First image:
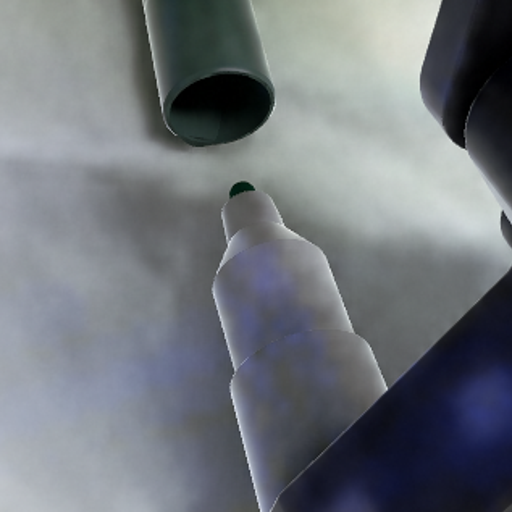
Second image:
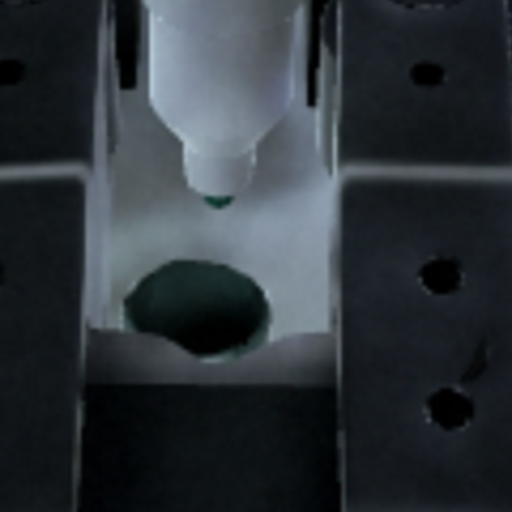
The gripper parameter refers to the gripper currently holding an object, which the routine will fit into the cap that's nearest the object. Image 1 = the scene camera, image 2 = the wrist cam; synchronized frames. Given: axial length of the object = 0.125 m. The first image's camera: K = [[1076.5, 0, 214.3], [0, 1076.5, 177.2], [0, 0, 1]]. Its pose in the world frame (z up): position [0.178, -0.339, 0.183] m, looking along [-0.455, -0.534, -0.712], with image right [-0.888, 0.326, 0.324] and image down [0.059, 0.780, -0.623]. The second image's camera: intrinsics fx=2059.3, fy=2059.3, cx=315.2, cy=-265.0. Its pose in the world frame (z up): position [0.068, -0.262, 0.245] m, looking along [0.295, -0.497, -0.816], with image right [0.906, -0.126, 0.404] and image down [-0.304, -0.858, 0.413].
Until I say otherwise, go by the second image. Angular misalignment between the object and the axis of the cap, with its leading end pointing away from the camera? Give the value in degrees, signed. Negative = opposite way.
6

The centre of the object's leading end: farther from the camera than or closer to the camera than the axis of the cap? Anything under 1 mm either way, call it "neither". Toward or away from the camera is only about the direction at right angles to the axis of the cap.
Closer

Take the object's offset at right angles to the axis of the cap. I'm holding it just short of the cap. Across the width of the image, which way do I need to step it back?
To the left.

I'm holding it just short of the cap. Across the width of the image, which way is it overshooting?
To the right.
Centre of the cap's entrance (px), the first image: (220, 109)
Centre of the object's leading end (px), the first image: (239, 185)
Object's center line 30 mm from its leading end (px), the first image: (300, 370)
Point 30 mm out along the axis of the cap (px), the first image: (258, 279)
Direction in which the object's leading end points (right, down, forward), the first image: [-0.22, -0.72, 0.66]
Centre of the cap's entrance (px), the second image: (196, 308)
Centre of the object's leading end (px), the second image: (218, 202)
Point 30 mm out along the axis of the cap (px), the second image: (199, 89)
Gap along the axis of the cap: 16.8 mm
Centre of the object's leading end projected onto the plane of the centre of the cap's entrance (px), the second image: (216, 323)
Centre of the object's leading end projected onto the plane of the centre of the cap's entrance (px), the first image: (219, 94)
